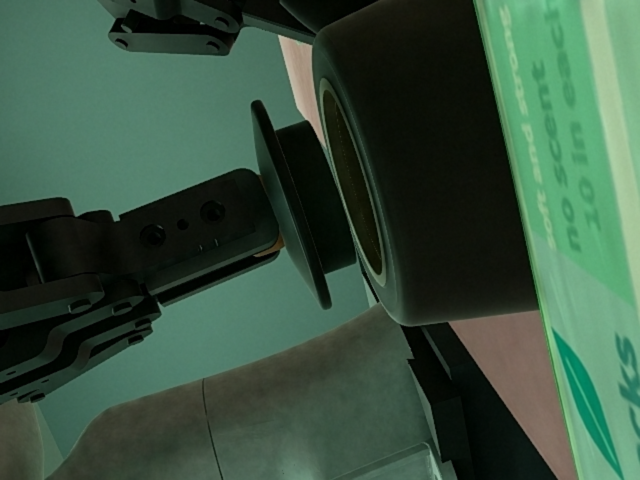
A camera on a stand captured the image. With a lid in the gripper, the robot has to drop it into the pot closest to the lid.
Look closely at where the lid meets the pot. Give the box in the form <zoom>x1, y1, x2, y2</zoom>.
<zoom>80, 0, 440, 360</zoom>
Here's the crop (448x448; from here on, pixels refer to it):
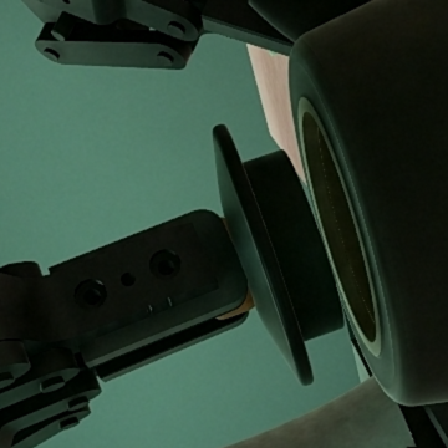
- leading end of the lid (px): (312, 238)
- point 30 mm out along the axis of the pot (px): (209, 265)
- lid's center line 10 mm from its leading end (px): (270, 253)
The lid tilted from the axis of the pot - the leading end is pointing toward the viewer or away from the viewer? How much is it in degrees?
toward, 1 degree
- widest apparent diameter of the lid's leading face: 188 px
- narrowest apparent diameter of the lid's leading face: 16 px
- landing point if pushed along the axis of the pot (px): (339, 231)
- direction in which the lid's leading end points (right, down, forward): [0.94, -0.33, 0.05]
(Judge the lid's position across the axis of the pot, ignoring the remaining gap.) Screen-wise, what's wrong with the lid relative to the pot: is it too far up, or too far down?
It's too far down on the screen.
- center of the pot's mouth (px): (337, 228)
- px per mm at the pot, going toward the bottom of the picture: 4.4
